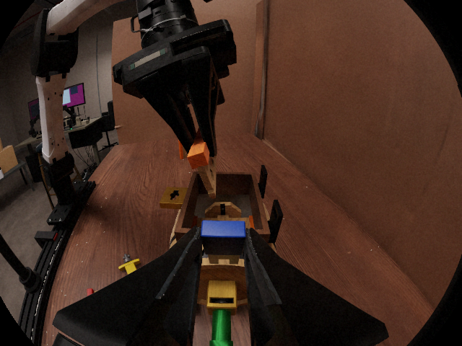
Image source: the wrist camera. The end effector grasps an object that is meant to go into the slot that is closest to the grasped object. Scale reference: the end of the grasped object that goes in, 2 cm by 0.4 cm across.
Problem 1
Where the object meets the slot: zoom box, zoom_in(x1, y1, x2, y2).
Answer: zoom_in(120, 166, 300, 346)
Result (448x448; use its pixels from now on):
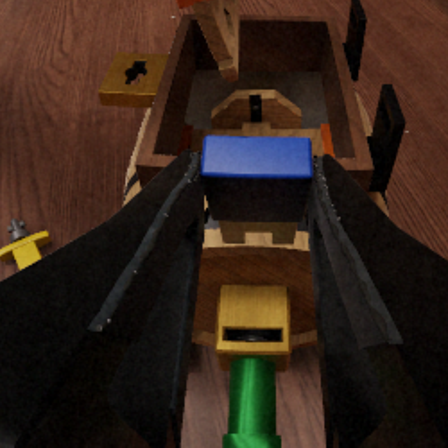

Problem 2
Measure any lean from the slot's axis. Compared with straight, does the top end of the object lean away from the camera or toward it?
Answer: toward

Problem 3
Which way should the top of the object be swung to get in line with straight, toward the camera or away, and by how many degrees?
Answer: Away from the camera, 13°

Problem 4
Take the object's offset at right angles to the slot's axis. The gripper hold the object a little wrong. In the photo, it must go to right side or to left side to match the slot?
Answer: Left side

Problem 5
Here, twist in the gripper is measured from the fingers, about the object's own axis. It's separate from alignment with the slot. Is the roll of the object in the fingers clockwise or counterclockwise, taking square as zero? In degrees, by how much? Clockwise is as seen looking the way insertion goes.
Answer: counterclockwise, 1 deg

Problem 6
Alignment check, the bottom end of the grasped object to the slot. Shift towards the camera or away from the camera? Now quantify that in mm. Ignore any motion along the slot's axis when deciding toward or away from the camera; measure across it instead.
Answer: towards, 9.7 mm

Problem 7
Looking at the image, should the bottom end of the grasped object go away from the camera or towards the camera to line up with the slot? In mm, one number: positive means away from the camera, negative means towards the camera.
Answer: -9.7
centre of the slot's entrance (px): (253, 334)
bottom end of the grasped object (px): (258, 241)
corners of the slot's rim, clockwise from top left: (224, 327), (281, 328), (282, 341), (223, 340)
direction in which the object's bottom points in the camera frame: [-0.03, 0.74, 0.67]
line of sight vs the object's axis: 20 deg
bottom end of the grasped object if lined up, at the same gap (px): (251, 269)
